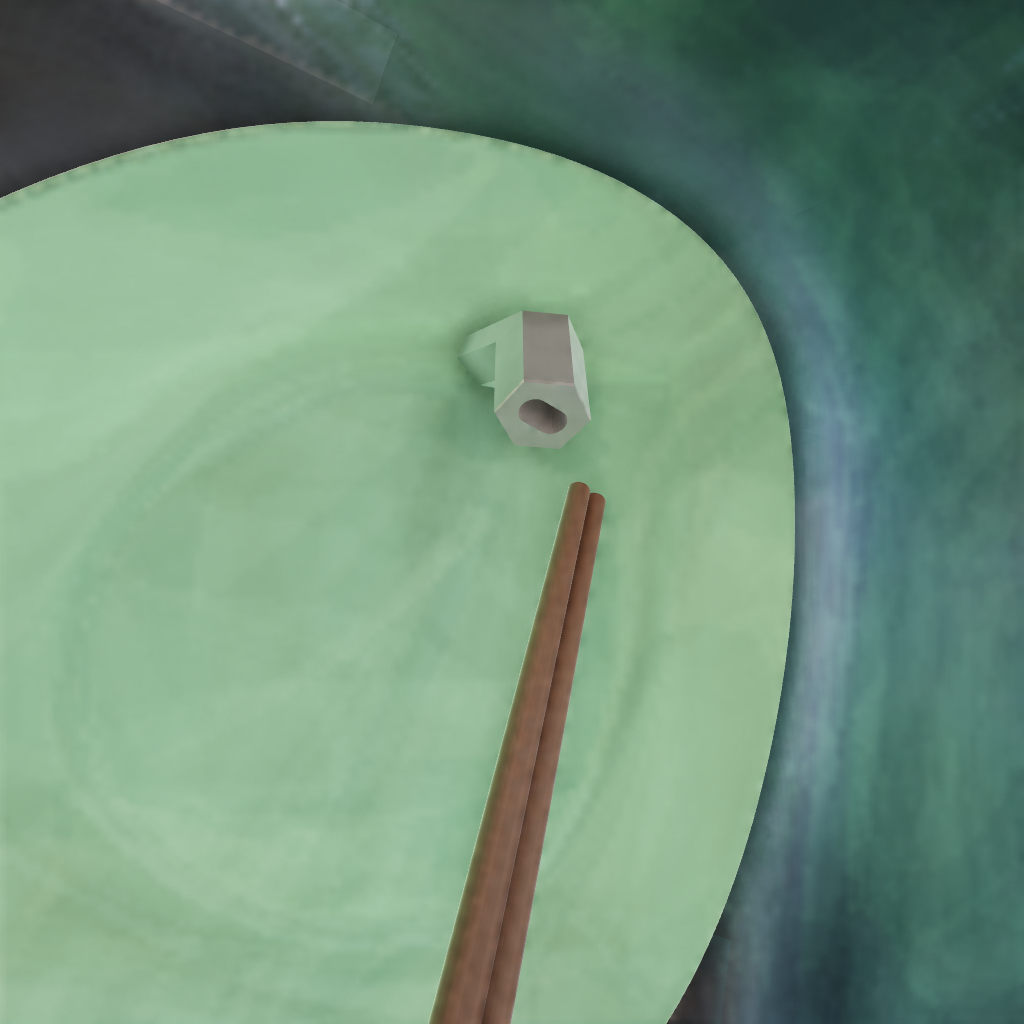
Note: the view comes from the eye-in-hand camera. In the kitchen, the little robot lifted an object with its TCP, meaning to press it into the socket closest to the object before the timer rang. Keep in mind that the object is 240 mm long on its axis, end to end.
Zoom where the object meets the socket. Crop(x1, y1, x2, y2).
crop(450, 360, 720, 630)
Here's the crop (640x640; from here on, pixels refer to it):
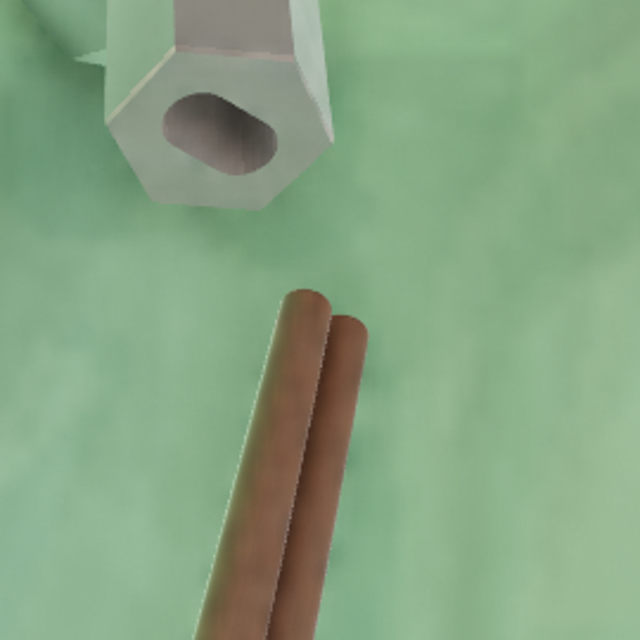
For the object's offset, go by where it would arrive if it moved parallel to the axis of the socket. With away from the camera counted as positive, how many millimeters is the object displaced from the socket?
5.6 mm
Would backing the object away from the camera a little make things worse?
Yes
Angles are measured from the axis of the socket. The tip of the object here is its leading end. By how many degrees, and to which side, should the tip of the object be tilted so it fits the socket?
14° to the left
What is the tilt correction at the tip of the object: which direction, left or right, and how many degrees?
Left, 14°
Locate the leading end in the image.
(326,315)
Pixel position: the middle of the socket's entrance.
(220,135)
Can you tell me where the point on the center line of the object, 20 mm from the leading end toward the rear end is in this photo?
(278,528)
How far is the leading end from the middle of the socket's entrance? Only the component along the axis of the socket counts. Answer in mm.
15.5 mm
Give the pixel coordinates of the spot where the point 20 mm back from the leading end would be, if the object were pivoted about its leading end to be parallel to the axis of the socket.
(347,527)
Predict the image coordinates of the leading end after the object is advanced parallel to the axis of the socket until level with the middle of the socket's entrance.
(312,178)
